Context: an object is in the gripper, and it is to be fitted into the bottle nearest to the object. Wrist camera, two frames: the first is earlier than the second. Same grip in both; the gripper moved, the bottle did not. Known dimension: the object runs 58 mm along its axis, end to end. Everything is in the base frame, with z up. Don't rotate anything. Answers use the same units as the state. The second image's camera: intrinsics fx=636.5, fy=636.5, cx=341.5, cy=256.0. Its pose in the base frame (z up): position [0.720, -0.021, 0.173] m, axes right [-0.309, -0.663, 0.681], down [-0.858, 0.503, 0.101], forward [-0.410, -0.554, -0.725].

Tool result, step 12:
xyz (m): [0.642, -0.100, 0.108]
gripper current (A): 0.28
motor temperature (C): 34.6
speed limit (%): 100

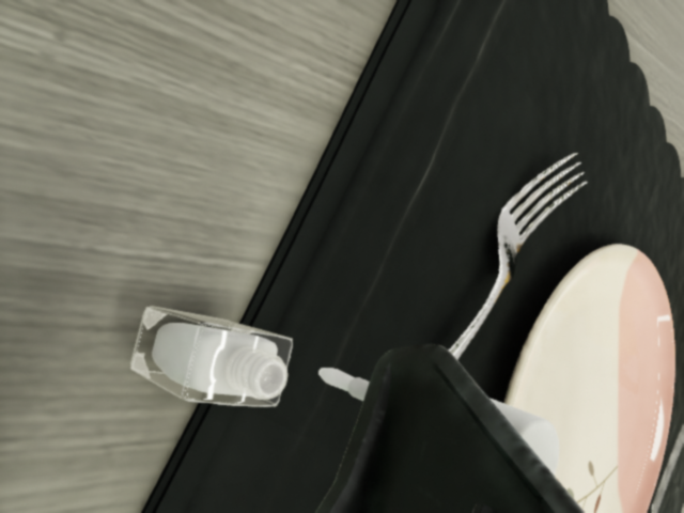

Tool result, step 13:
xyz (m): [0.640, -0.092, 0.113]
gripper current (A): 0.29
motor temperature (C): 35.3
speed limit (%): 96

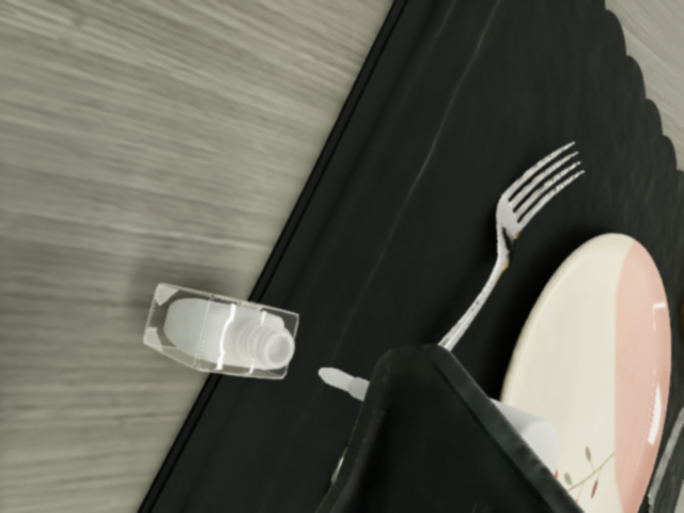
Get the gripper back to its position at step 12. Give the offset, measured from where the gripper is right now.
[0.002, -0.008, -0.005]
